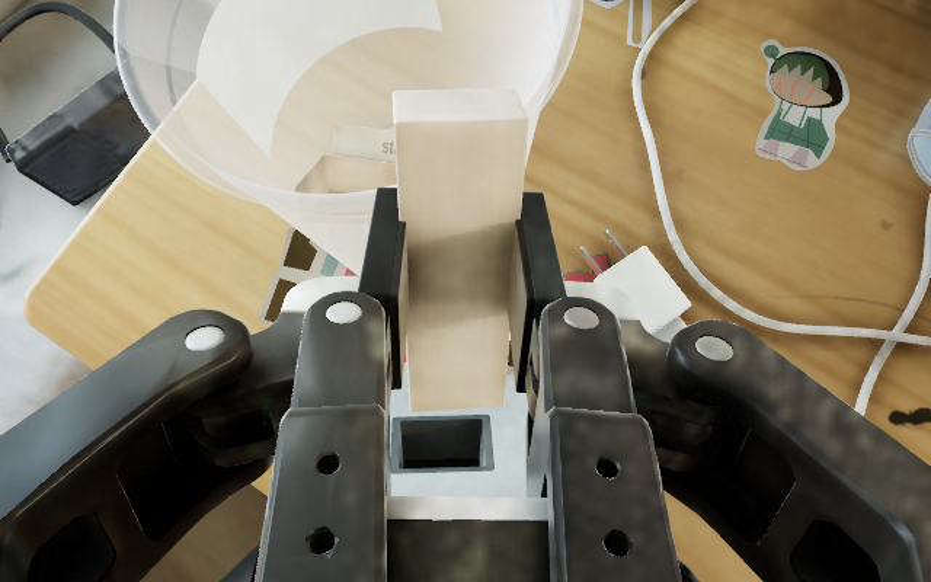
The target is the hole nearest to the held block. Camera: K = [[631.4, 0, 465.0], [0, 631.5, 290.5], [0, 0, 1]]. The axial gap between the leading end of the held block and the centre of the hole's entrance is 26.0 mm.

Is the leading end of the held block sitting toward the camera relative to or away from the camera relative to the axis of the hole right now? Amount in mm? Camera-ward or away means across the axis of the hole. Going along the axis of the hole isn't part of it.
away, 0.5 mm

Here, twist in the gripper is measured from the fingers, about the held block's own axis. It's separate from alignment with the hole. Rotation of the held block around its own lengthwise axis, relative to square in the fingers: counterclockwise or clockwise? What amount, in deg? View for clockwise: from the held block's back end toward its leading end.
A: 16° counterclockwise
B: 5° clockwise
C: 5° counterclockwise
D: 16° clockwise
C

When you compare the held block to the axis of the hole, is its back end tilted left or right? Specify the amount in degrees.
0°

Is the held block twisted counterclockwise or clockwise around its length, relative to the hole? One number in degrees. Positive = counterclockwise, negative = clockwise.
3

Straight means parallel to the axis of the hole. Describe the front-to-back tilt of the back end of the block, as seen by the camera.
Leaning away from the camera

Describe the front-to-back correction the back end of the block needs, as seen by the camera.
Leaning toward the camera
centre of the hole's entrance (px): (441, 443)
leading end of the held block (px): (454, 388)
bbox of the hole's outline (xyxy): [398, 418, 486, 469]
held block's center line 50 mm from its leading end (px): (456, 222)
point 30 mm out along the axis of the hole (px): (441, 380)
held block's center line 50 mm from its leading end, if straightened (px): (458, 241)
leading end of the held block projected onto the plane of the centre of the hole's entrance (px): (453, 441)
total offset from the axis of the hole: 3.3 mm
